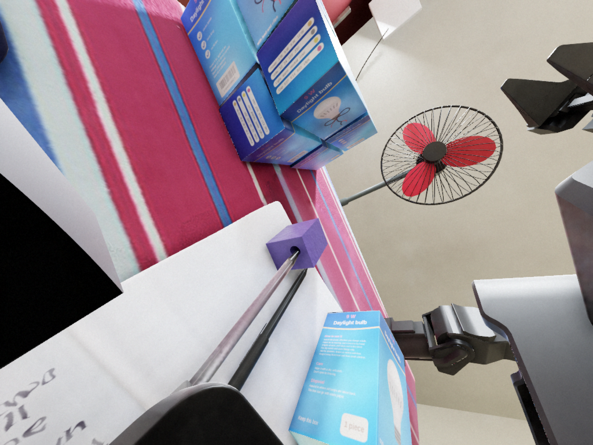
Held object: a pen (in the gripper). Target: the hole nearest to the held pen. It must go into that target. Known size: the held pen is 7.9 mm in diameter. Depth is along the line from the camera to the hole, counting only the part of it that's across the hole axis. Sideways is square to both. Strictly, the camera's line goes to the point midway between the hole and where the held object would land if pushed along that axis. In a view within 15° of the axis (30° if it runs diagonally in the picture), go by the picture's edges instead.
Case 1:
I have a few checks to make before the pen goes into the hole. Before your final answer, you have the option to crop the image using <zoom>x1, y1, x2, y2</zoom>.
<zoom>250, 200, 350, 300</zoom>
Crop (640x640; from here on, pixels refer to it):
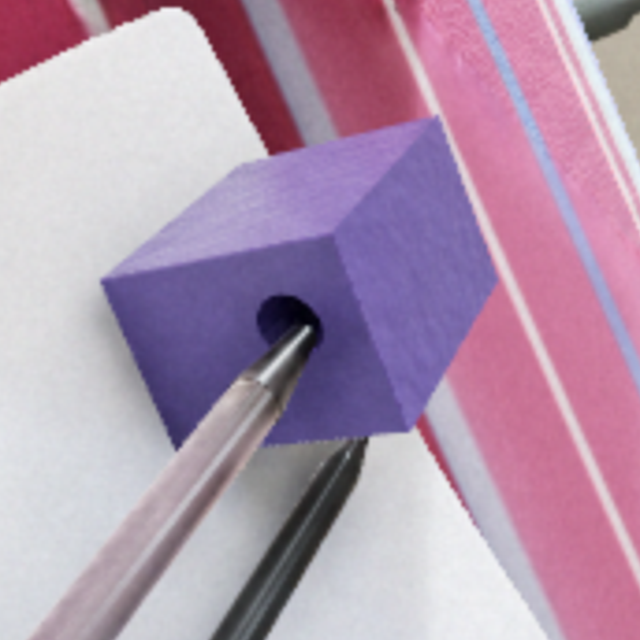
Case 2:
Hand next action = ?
Swing the pen's tail end 4 degrees to the near side, pivoting on its leading end. Move the pen 2.6 mm left and 2.0 mm to the far side. Then guide it straight in.
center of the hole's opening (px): [289, 326]
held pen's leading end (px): [307, 332]
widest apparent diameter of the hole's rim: 72 px
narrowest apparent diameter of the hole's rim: 56 px
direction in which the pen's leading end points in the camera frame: [0.42, -0.41, 0.81]
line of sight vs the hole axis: 39 degrees
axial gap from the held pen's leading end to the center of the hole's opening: 0.8 mm
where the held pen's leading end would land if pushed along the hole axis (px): [310, 329]
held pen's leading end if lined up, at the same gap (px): [287, 329]
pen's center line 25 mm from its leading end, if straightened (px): [227, 431]
